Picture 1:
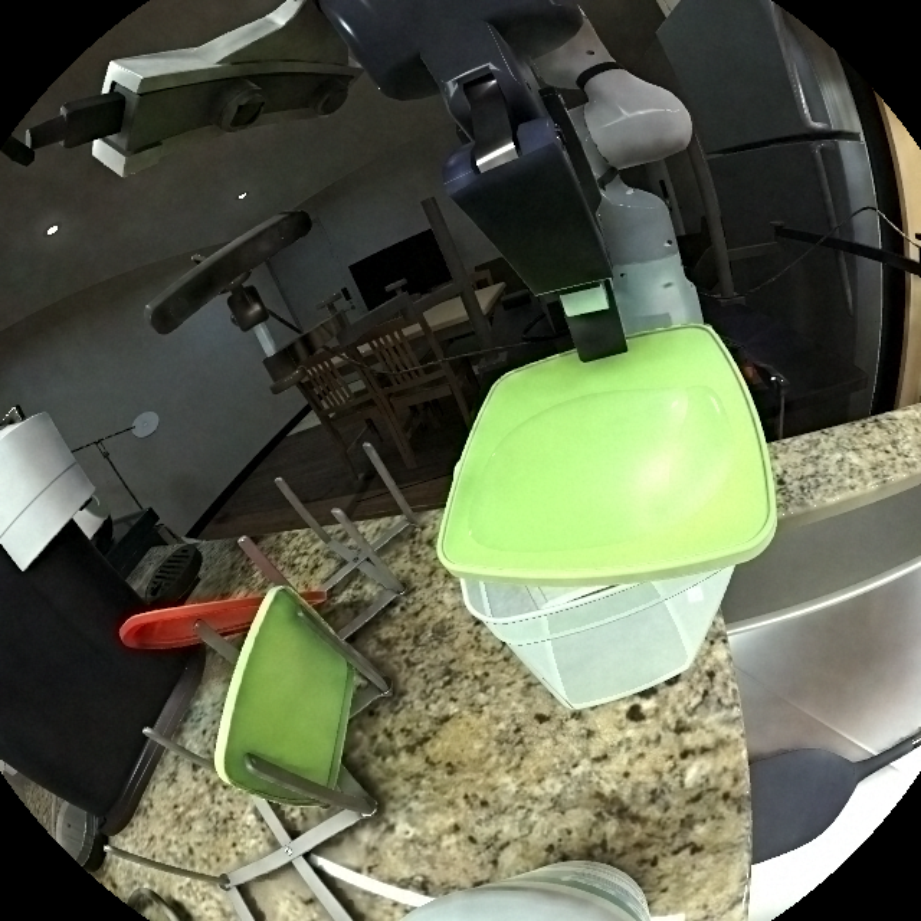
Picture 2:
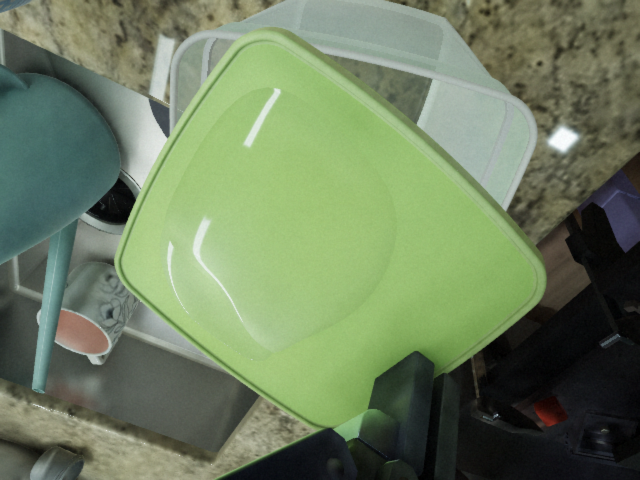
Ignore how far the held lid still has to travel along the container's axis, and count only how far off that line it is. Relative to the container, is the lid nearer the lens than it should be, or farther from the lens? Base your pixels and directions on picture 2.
Farther

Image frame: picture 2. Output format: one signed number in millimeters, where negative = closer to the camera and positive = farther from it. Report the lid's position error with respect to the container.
8.5

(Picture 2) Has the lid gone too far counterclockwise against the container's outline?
No

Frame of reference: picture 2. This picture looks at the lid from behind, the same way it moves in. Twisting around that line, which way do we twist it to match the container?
Counterclockwise.

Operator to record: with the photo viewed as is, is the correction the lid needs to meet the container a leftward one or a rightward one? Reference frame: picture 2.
Rightward

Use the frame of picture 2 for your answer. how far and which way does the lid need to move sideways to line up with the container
3.1 mm right

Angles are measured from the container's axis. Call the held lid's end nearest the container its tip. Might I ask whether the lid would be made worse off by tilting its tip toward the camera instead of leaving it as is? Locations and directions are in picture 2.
No

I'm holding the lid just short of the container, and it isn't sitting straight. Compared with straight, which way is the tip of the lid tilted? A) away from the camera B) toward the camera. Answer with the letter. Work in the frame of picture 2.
A

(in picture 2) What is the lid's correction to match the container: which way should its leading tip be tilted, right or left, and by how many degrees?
Left, 8 degrees

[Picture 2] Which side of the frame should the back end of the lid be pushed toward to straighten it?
Right
